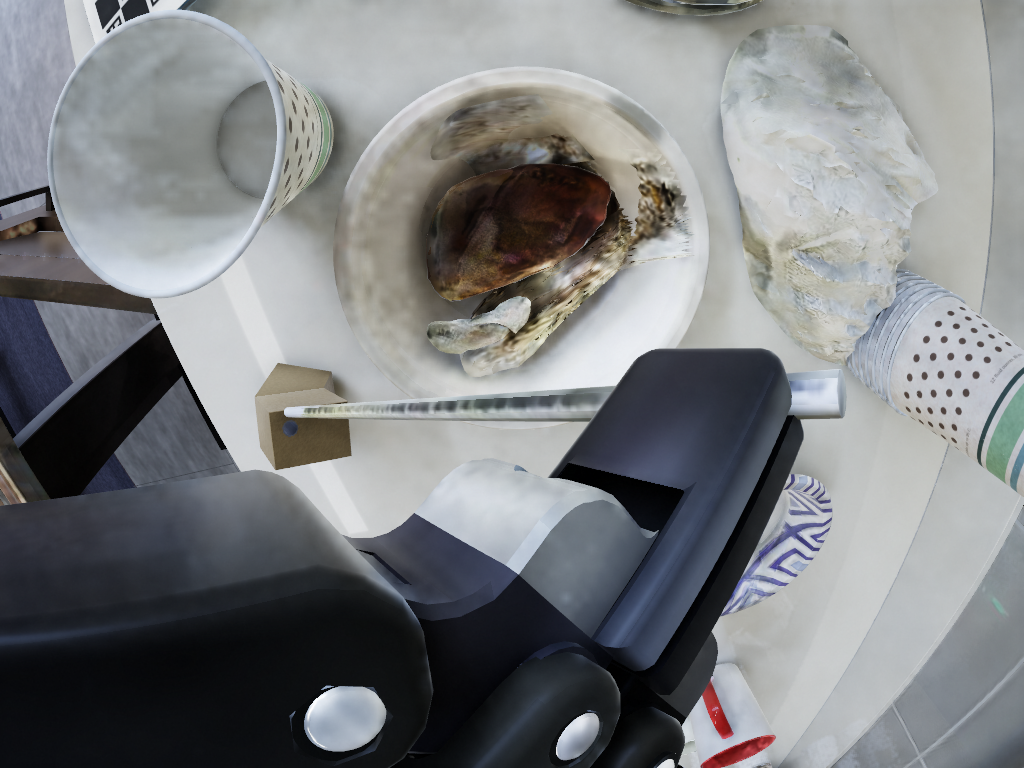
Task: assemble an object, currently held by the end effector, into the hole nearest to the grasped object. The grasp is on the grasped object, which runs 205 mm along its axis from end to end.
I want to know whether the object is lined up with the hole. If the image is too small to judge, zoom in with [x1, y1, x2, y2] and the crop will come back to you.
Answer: [230, 360, 330, 460]
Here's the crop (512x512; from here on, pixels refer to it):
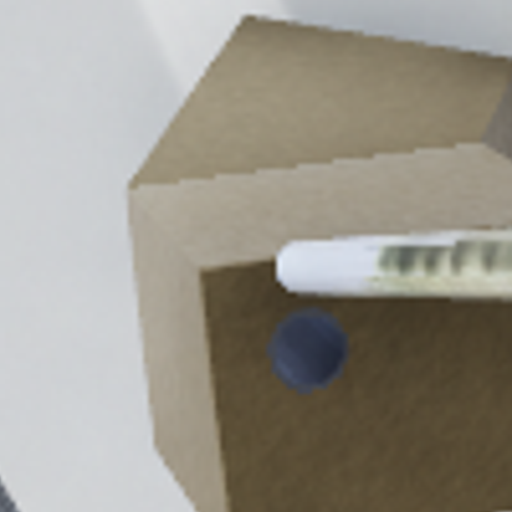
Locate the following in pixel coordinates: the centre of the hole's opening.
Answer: (308, 350)
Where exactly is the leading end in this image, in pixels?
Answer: (300, 267)
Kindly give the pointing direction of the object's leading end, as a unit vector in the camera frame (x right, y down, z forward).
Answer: [-0.66, 0.05, 0.75]
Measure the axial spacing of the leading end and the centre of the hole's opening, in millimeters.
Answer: 3.0 mm
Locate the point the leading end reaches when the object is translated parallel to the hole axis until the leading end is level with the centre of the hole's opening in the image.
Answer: (292, 260)
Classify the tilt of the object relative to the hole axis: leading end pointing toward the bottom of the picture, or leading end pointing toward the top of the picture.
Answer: down
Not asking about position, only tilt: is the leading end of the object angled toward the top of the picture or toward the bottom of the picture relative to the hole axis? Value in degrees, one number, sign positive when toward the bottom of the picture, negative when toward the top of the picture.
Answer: +11.6
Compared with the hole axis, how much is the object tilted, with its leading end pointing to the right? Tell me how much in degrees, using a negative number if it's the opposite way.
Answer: -3.7
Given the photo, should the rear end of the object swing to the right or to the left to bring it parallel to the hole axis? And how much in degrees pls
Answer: left, 3.7 degrees
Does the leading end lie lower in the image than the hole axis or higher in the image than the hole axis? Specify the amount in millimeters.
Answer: higher, 8.2 mm
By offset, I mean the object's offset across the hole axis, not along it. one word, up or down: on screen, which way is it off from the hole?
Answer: up
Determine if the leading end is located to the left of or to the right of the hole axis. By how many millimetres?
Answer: left, 0.6 mm
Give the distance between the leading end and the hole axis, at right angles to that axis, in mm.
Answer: 8.2 mm
